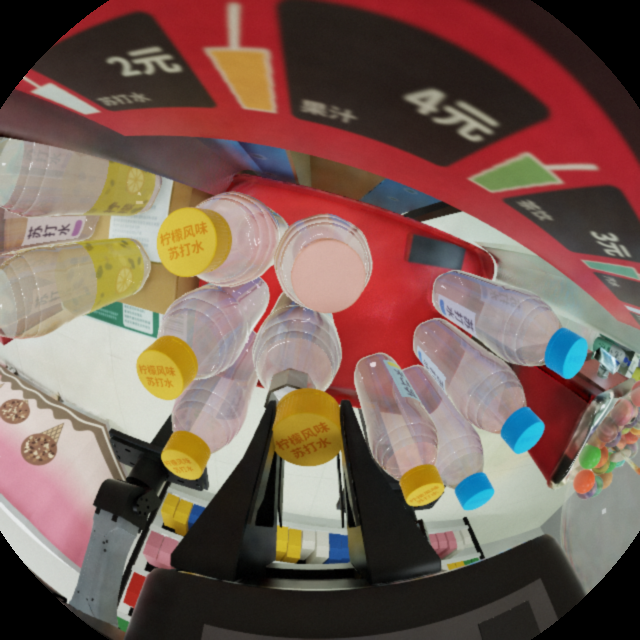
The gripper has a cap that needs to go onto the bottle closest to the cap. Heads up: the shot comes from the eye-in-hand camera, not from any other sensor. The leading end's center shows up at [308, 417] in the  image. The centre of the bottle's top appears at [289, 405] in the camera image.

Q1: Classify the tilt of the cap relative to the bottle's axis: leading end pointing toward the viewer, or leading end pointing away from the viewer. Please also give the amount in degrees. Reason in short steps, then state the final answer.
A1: If it were straight, the cap would be seen about 39° from end-on
It's seen about 35° from end-on
Its back end leans 39 - 35 = 4° toward the viewer, so its leading end points away from the viewer
So: 4° away
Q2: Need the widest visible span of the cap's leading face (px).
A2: 67
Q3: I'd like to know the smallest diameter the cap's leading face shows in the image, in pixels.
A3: 54
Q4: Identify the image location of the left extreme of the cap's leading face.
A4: [274, 413]
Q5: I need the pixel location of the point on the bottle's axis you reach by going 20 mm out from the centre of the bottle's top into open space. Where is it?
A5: [286, 433]
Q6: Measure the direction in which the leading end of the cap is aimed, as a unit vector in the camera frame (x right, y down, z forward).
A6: [-0.01, -0.23, 0.97]
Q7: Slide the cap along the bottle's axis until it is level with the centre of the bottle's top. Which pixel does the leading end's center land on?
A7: [308, 407]
